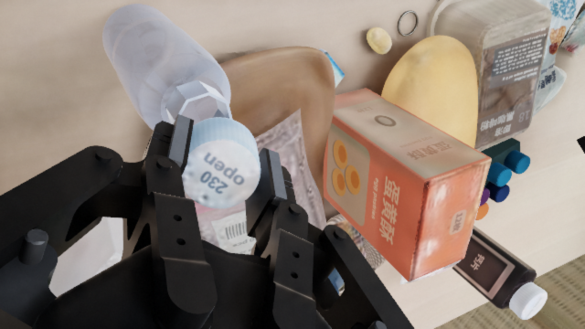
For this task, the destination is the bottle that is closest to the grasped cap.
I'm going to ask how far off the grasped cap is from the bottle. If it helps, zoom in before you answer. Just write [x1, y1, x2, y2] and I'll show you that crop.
[120, 70, 260, 210]
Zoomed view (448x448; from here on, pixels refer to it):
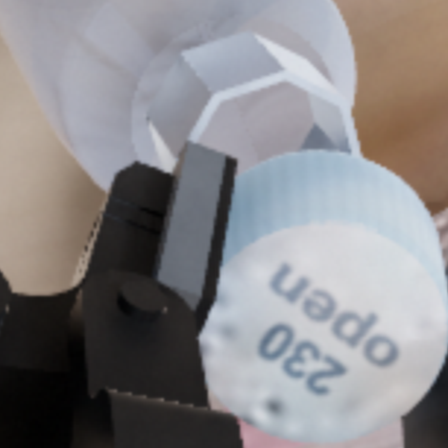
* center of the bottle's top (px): [273, 162]
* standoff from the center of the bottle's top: 20.6 mm
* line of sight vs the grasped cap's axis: 25 deg
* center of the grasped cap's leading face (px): [317, 262]
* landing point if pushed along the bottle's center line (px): [272, 203]
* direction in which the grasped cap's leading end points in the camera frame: [-0.17, -0.44, 0.88]
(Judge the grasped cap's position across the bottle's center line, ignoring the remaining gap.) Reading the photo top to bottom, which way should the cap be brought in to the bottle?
Toward the top
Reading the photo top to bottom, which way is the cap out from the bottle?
Toward the bottom
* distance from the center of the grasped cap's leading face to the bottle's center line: 6.5 mm
